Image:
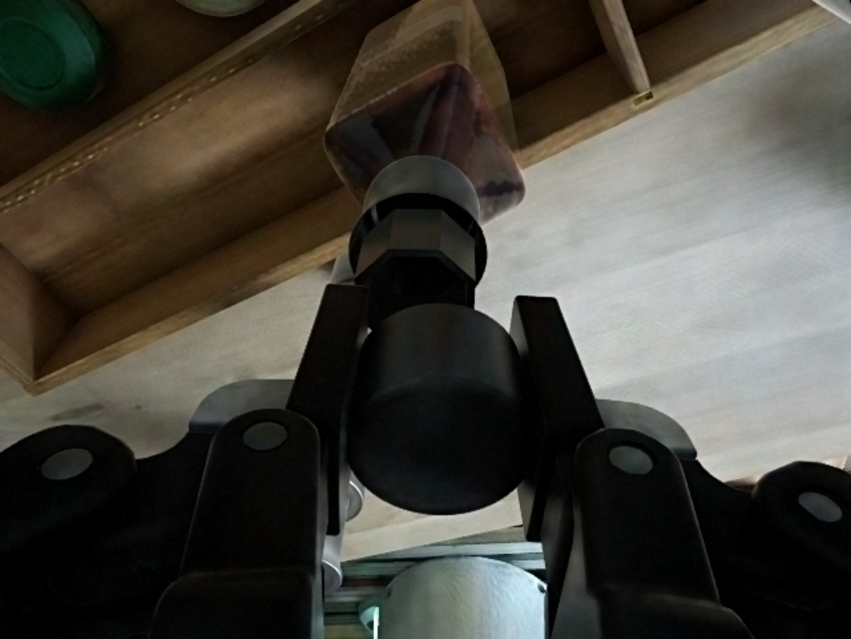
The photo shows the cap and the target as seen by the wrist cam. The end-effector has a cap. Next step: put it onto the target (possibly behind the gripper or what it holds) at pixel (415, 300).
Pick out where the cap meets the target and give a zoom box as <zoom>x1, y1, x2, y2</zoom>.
<zoom>250, 170, 580, 500</zoom>
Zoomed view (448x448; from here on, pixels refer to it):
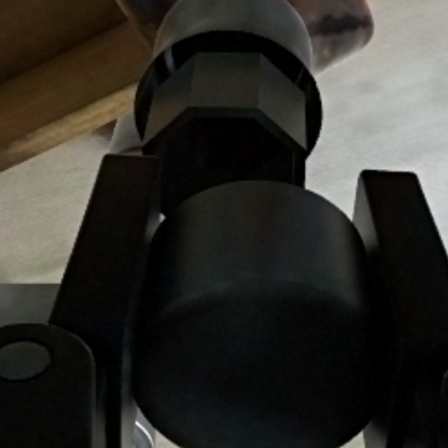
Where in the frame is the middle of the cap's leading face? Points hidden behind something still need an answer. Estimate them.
(257, 273)
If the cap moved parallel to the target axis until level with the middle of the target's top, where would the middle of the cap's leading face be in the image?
(259, 208)
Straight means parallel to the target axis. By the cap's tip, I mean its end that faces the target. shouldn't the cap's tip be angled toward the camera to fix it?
yes
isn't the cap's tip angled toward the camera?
no
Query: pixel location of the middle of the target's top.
(224, 176)
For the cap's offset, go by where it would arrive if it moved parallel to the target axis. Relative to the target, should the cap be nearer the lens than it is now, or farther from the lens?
Nearer
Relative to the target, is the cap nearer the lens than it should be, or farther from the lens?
Farther
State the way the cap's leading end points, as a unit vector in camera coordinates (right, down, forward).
[0.02, -0.57, 0.82]
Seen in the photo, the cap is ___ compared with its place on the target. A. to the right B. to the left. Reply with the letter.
A
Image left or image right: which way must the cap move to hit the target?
Image left
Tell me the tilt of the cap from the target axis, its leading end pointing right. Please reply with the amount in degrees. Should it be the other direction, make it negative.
-1
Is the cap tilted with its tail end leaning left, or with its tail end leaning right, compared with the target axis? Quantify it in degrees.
Right, 1°
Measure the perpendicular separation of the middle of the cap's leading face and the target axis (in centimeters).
0.67 cm
